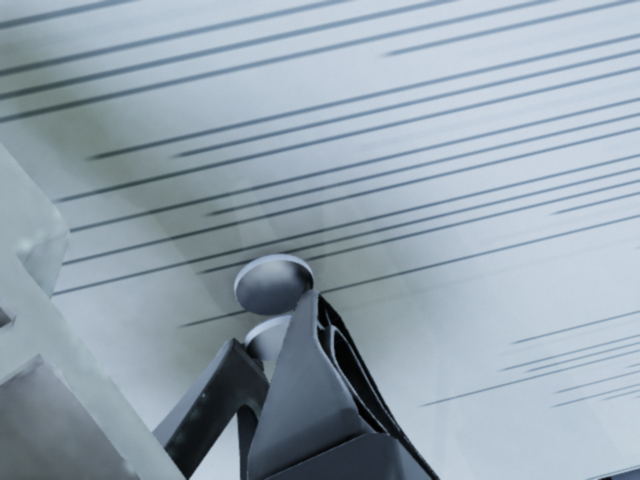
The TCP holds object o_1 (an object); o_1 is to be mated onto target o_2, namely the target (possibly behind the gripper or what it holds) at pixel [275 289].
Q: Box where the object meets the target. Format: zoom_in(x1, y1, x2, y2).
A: zoom_in(200, 220, 380, 400)
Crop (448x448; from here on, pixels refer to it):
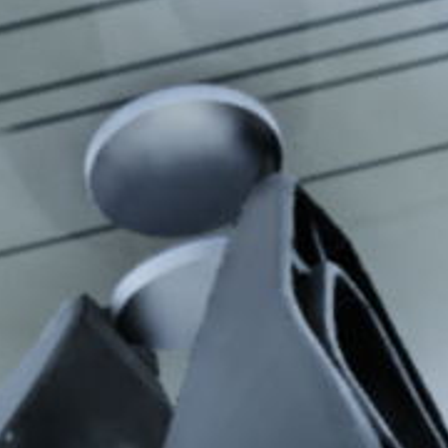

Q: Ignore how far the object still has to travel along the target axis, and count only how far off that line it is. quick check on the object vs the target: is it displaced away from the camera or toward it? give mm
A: away from the camera, 11.9 mm

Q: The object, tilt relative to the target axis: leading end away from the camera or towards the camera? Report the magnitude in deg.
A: towards, 12 degrees

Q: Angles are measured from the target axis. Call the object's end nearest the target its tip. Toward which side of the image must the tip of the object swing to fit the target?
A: Right
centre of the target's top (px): (187, 172)
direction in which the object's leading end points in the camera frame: [-0.27, -0.79, 0.55]
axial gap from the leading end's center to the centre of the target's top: 3.7 mm
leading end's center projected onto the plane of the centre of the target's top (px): (197, 249)
